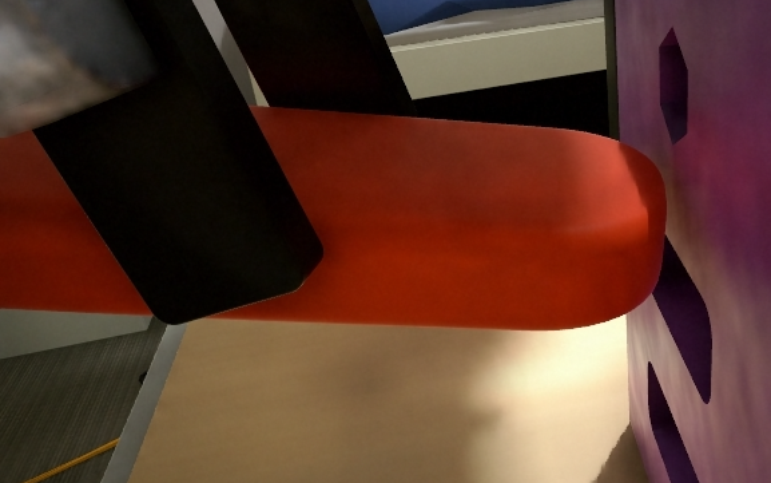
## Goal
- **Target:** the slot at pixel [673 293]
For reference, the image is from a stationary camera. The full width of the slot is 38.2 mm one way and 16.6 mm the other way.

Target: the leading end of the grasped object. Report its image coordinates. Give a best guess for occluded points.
(664, 225)

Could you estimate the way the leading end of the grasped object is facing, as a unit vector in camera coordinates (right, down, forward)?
[0.99, 0.06, -0.10]

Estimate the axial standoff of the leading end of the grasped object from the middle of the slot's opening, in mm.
2 mm

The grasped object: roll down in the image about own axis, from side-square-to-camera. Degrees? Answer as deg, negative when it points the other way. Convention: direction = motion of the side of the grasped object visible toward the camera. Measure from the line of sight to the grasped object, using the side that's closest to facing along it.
+29

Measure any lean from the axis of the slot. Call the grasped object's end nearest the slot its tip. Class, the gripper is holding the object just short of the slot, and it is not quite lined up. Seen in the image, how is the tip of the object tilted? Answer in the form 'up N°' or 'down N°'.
down 10°

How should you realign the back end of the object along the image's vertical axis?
Tilt it down

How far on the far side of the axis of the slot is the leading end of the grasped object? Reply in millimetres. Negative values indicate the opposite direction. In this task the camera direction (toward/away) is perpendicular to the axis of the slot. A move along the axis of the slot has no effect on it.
-10

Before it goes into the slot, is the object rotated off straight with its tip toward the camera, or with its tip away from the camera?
It's rotated with its tip toward the camera.

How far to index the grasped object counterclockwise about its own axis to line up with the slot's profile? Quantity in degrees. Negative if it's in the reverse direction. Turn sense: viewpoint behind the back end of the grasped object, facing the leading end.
+4

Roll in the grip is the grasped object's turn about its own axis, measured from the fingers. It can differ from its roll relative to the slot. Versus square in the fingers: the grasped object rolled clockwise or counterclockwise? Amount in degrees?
Clockwise, 3°

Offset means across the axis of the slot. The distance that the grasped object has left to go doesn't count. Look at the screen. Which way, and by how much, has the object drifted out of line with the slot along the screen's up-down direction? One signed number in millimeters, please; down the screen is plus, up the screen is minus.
-10 mm

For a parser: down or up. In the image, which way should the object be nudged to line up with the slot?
down

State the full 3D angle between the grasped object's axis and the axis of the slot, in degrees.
12°
